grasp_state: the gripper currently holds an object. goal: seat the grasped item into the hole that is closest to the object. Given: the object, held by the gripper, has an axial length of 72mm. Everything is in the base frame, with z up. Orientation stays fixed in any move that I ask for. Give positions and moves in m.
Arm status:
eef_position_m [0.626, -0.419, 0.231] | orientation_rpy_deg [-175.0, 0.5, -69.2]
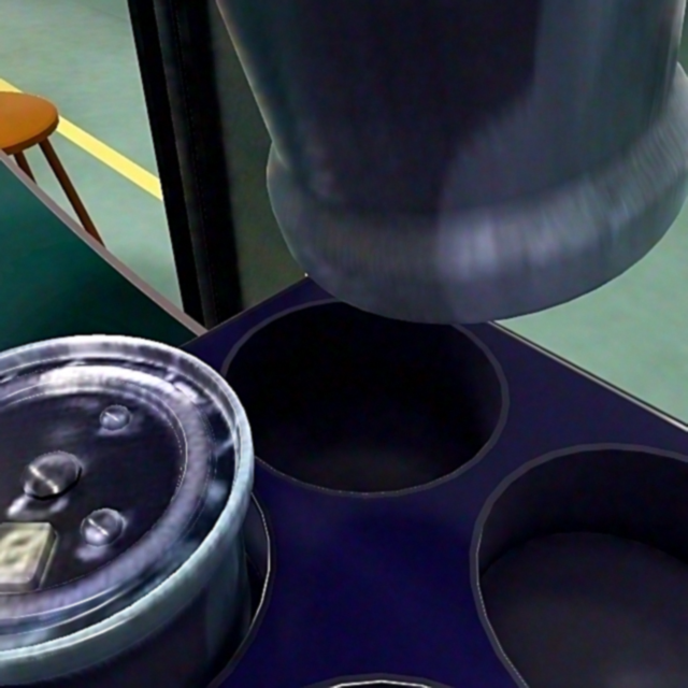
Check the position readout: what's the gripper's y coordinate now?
-0.419 m
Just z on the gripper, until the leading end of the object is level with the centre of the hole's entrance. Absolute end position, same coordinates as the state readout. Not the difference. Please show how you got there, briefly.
Now at [0.626, -0.419, 0.231]
Move by [0.000, 0.000, -0.070]
x: 0.626 + 0.000 = 0.626
y: -0.419 + 0.000 = -0.419
z: 0.231 - 0.070 = 0.161
Answer: [0.626, -0.419, 0.161]
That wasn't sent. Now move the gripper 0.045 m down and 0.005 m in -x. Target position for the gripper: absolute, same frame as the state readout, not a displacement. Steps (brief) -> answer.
Now at [0.626, -0.419, 0.231]
Move by [-0.005, 0.000, -0.045]
x: 0.626 - 0.005 = 0.621
y: -0.419 + 0.000 = -0.419
z: 0.231 - 0.045 = 0.186
Answer: [0.621, -0.419, 0.186]
